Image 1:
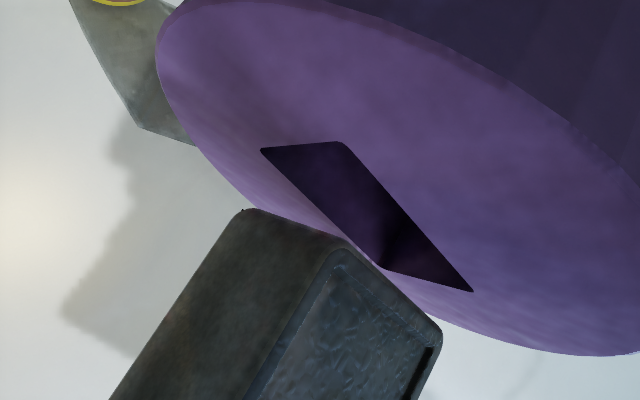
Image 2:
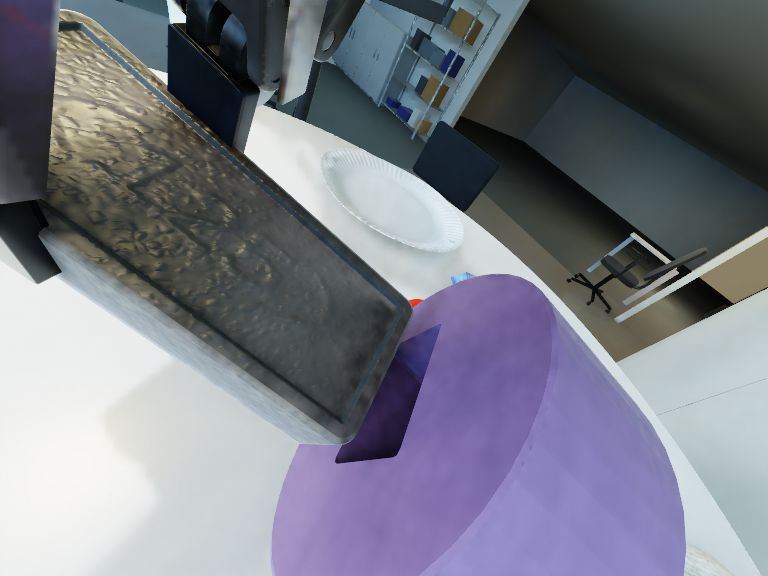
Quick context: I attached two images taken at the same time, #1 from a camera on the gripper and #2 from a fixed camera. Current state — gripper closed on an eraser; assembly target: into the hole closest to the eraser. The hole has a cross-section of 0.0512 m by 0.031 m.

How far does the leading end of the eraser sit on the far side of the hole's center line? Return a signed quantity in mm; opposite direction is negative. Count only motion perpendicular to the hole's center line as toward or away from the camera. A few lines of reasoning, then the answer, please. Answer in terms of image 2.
Image 2: leading end at (366, 375), hole at (392, 386)
Image 1: leading end at (352, 269), hole at (366, 221)
Let g be the gap along the axis, d the offset away from image 2's camera, and s the offset downward in image 2
s ≈ 3.1 mm
In image 2 it looks 8.8 mm out along the axis: 0.91 g + 0.42 d - 0.01 s = 8.8
In image 1 it looks 2.7 mm across the axis (right is positive): -0.96 d + 0.27 s = 2.7
Solving: g = 10.6 mm, d = -1.9 mm
Final answer: -1.9
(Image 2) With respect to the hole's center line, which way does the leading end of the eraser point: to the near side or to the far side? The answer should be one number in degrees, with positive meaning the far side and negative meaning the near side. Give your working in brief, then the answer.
If it were straight, the eraser would be seen about 70° from end-on
It's seen about 71° from end-on
Its rear end leans 71 - 70 = 1° to the far side, so its leading end points to the near side
Final answer: -1
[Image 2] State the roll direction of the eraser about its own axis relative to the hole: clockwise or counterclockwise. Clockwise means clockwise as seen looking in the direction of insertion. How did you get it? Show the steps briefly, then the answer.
Across its leading end, its midline runs from (329, 446) to (393, 323)
Matched to the hole, that would run from (334, 445) to (388, 326)
So it's rolled about 8° clockwise
Final answer: Clockwise
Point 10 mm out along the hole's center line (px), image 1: (344, 258)
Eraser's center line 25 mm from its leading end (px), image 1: (292, 373)
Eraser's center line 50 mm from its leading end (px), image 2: (240, 275)
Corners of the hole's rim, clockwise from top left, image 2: (389, 348), (442, 322), (397, 456), (332, 464)
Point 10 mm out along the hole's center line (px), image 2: (372, 367)
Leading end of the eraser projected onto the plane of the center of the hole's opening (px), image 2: (388, 395)
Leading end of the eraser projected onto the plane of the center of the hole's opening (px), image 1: (375, 230)
